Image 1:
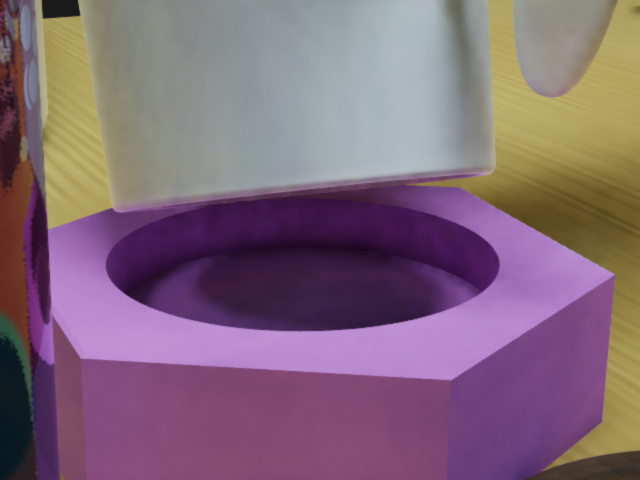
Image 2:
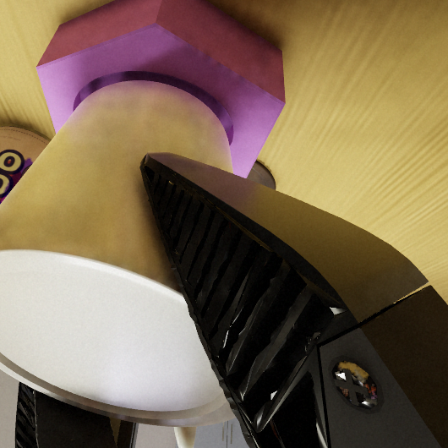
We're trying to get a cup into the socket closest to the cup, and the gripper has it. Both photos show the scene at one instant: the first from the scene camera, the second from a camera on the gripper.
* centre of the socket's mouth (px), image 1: (303, 256)
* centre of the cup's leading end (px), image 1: (305, 195)
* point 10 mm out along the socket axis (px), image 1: (304, 210)
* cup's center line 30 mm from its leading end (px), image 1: (291, 47)
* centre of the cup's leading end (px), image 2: (144, 149)
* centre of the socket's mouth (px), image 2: (149, 128)
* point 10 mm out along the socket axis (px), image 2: (145, 144)
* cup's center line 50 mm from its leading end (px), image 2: (123, 232)
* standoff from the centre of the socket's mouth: 13 mm
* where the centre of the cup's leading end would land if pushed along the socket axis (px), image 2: (149, 128)
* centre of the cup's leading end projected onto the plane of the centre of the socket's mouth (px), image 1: (304, 256)
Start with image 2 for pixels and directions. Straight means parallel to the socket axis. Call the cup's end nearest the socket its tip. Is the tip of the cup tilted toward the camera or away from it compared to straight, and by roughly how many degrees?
Away from the camera, 19°
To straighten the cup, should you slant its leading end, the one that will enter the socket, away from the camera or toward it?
toward
